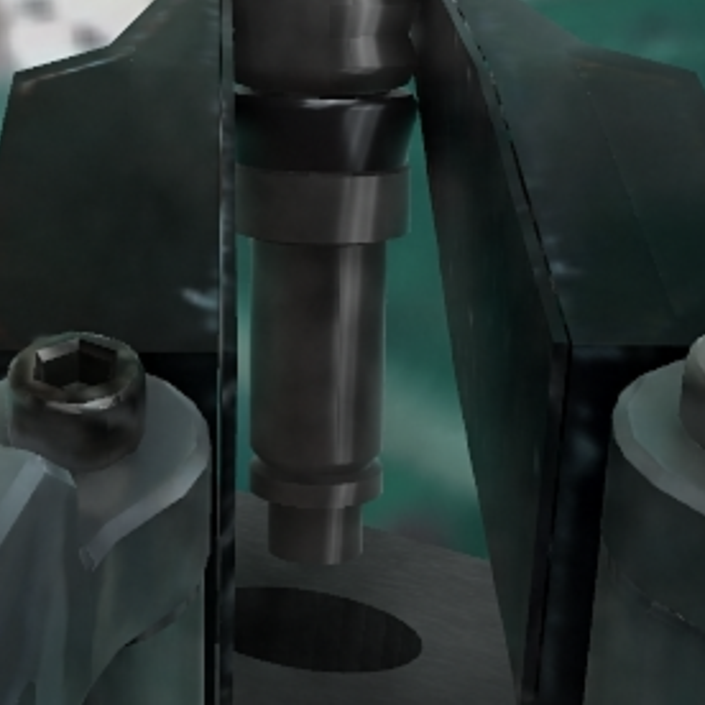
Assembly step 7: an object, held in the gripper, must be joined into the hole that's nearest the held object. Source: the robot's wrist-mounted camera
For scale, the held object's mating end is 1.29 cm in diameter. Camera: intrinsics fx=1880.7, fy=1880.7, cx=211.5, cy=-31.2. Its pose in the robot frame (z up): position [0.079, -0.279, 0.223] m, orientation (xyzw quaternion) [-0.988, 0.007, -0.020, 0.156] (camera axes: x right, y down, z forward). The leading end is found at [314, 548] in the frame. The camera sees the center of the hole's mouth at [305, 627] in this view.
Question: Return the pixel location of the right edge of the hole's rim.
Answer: [423, 645]
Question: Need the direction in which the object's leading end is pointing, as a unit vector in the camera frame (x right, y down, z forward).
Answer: [-0.01, 1.00, 0.03]
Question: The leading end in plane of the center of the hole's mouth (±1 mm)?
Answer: No
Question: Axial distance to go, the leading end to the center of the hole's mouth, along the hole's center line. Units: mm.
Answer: 6.2 mm
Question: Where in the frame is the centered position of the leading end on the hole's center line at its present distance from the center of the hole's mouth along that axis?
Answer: [315, 541]
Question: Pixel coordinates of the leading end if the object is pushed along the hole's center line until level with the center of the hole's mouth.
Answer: [303, 635]
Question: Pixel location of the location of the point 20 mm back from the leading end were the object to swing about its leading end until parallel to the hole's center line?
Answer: [349, 270]
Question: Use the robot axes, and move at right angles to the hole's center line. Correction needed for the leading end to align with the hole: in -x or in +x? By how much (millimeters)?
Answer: 0.2 mm +x
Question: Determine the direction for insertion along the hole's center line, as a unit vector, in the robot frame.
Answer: [-0.13, -0.94, -0.31]
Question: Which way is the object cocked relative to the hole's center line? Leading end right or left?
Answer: Right
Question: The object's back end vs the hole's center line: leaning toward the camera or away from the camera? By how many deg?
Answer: 2° toward
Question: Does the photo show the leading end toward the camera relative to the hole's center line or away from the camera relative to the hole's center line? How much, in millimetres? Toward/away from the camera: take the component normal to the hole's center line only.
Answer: 1.7 mm toward
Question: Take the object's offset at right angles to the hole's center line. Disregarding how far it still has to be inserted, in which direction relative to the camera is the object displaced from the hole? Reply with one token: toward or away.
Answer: toward
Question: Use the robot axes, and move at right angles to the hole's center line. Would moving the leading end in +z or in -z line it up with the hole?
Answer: -z
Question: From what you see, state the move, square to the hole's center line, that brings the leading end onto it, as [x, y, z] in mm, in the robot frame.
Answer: [0.2, 0.5, -1.6]
